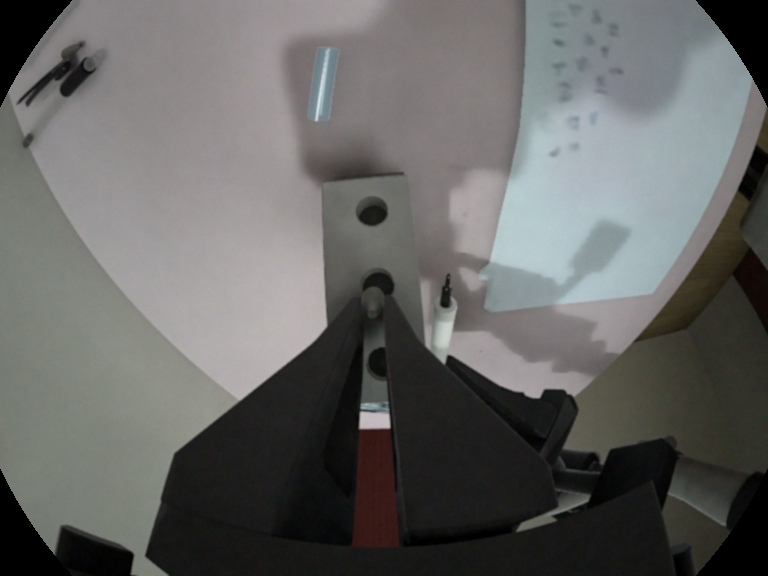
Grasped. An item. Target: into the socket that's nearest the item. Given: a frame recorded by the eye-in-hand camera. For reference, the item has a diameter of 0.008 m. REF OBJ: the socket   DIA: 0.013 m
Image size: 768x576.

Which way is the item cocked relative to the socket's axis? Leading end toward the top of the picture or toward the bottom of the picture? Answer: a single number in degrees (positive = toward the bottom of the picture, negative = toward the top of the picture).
-25
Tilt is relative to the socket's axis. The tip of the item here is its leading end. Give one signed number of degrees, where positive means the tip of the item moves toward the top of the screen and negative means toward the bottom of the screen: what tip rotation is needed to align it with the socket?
-25
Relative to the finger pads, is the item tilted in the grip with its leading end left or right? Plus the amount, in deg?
left, 1 degree
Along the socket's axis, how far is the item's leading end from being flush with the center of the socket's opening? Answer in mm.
Hard to tell from nearly end-on: probably 0 to 7 mm. A side view would settle it.
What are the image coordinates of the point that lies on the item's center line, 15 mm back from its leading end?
[371, 312]
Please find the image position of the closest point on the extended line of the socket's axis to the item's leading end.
[377, 284]
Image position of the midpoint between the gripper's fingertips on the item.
[373, 309]
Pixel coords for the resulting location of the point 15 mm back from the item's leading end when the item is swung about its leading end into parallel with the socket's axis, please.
[370, 292]
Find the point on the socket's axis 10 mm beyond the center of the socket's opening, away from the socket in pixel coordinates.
[375, 280]
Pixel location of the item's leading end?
[373, 297]
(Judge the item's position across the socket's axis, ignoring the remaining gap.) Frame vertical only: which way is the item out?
Toward the bottom
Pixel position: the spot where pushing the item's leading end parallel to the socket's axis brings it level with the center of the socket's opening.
[373, 297]
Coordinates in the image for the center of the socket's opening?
[377, 284]
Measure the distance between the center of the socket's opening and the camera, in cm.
10.9 cm
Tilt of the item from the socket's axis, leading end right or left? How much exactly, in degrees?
left, 2 degrees
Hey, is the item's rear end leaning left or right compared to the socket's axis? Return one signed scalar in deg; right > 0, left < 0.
2
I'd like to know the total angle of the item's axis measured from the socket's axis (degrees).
25 degrees
